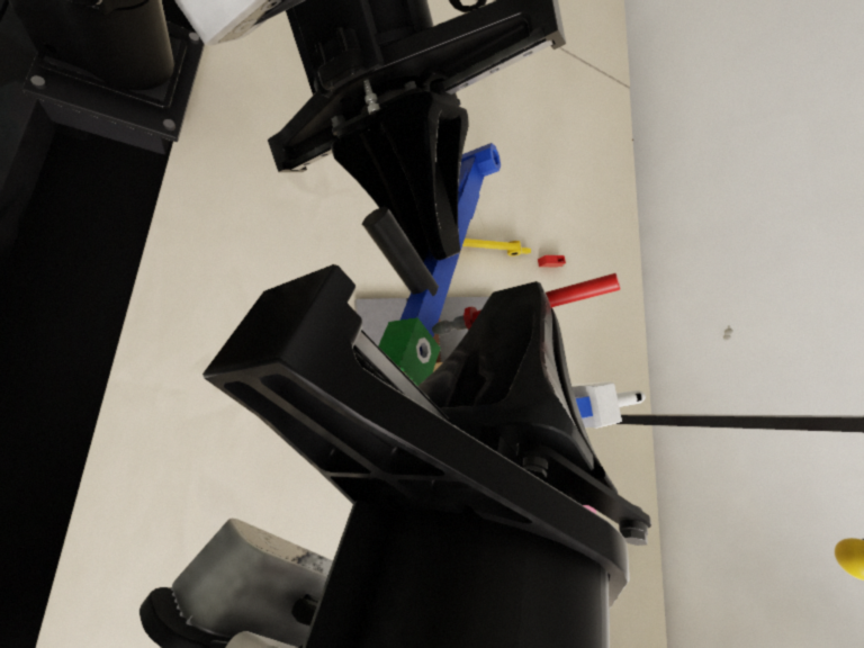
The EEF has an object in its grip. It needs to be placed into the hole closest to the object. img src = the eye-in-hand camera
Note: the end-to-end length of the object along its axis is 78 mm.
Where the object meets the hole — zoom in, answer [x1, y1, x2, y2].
[410, 280, 530, 400]
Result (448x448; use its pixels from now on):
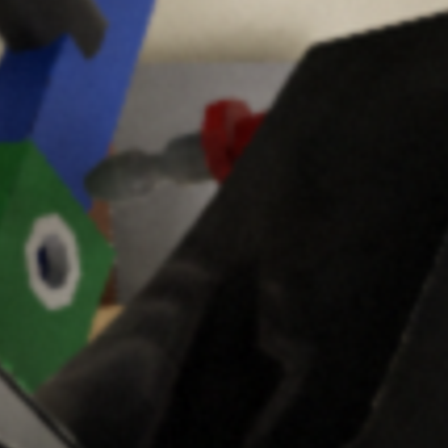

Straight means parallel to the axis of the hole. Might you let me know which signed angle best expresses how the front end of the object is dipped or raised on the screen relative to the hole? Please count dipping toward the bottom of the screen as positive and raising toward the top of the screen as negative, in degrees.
+7°

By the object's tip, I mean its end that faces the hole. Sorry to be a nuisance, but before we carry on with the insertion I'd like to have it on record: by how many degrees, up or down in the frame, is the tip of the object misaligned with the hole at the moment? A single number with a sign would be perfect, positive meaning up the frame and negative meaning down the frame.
-7°

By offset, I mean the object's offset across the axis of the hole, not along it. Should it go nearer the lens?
Yes
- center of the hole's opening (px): (52, 261)
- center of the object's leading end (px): (89, 186)
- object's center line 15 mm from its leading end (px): (197, 158)
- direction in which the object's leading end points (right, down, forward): [-0.84, 0.23, 0.49]
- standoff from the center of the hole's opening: 3.2 mm
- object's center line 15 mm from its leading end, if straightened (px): (198, 174)
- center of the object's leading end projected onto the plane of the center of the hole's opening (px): (66, 189)
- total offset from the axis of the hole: 9.8 mm
